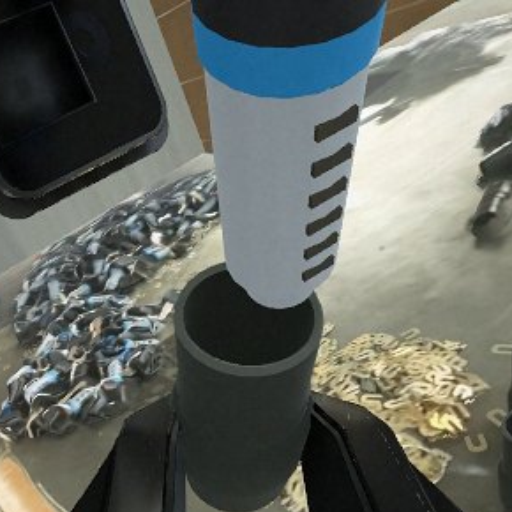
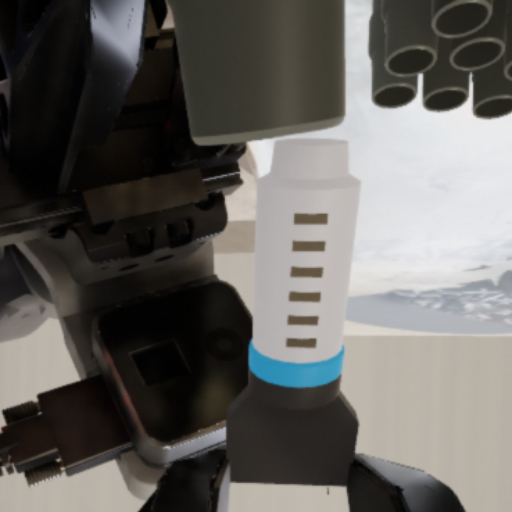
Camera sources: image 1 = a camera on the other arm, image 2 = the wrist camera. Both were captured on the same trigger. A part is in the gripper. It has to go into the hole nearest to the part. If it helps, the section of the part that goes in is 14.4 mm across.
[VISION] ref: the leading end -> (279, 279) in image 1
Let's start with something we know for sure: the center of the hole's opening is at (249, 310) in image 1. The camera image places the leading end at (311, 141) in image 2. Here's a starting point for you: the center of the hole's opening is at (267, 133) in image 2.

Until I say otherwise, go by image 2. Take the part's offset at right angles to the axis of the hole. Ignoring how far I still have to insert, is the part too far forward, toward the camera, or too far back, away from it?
It's too far forward.

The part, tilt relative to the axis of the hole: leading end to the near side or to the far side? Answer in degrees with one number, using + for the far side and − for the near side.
-1

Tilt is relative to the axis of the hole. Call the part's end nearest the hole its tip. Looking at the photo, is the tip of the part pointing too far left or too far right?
It's pointing too far right.

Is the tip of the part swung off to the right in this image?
Yes.

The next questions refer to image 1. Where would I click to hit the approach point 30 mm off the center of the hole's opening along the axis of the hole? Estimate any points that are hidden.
(269, 70)

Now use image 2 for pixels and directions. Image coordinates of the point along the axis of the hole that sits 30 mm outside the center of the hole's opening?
(284, 335)

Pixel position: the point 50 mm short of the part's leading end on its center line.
(289, 443)

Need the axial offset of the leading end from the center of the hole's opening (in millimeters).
1.8 mm

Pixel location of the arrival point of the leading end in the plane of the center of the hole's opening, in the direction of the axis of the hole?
(310, 127)

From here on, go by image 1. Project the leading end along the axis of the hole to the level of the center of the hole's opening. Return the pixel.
(278, 288)
